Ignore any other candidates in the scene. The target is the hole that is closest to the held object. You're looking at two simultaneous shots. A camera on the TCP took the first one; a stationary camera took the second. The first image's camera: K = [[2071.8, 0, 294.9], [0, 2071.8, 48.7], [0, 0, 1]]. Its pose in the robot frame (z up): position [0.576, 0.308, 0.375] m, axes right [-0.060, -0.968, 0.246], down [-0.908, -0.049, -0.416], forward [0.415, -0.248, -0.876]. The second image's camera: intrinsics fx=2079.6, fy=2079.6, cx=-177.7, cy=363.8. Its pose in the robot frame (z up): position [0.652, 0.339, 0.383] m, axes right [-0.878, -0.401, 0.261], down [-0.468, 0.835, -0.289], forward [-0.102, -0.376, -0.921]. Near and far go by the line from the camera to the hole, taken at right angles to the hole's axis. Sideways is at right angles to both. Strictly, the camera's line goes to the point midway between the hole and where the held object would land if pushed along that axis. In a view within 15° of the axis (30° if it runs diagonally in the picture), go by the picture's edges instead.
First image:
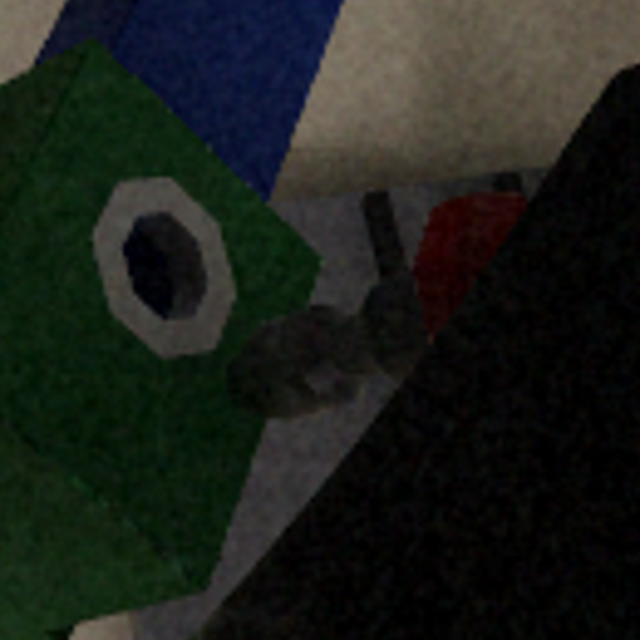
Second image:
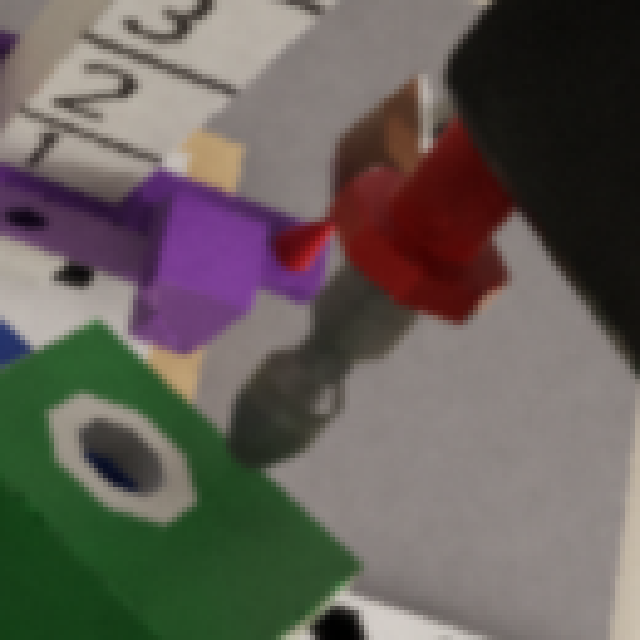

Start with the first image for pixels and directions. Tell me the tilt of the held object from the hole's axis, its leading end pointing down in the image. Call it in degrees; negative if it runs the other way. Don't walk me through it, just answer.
0

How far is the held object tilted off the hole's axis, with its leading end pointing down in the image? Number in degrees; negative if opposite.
0

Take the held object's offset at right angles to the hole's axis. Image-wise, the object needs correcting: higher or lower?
Higher

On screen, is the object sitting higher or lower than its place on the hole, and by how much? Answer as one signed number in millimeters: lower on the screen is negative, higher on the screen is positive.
-8.2 mm
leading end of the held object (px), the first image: [240, 385]
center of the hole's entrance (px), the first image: [165, 266]
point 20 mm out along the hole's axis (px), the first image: [412, 169]
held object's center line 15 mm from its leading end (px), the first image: [432, 321]
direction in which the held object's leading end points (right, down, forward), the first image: [-0.72, 0.33, 0.61]
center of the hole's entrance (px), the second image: [121, 458]
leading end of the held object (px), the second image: [244, 455]
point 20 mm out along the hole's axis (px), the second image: [287, 245]
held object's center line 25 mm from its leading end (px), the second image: [466, 185]
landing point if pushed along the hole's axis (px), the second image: [220, 483]
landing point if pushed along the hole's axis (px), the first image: [206, 396]

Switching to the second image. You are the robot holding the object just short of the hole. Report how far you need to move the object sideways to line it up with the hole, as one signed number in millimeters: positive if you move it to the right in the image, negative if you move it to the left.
-6.3 mm

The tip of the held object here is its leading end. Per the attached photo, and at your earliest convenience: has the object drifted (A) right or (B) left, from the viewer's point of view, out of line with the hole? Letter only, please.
A
